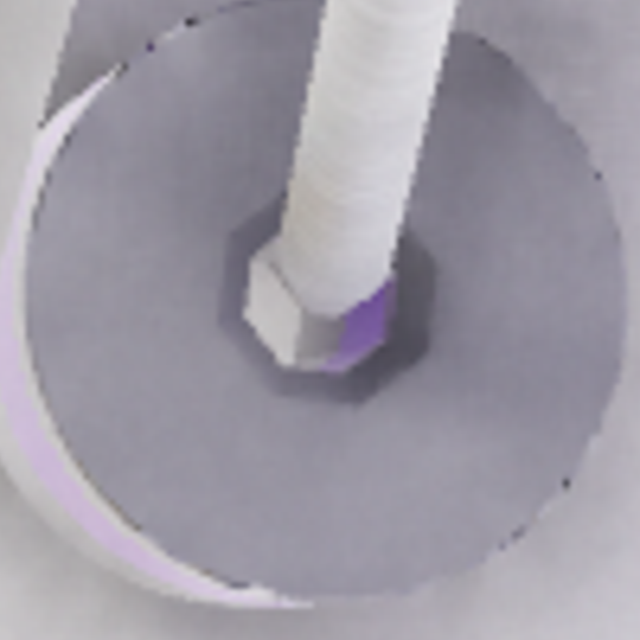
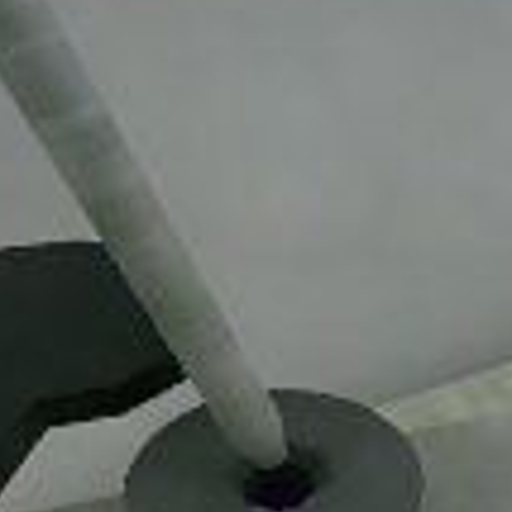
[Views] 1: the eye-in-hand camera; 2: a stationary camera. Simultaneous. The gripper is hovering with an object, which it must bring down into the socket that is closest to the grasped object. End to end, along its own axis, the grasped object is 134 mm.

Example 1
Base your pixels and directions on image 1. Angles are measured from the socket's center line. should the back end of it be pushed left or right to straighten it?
right

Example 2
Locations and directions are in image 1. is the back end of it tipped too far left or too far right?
left

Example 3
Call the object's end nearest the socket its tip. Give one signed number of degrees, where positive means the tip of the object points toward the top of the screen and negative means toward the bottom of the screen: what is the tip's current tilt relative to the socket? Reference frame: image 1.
-20
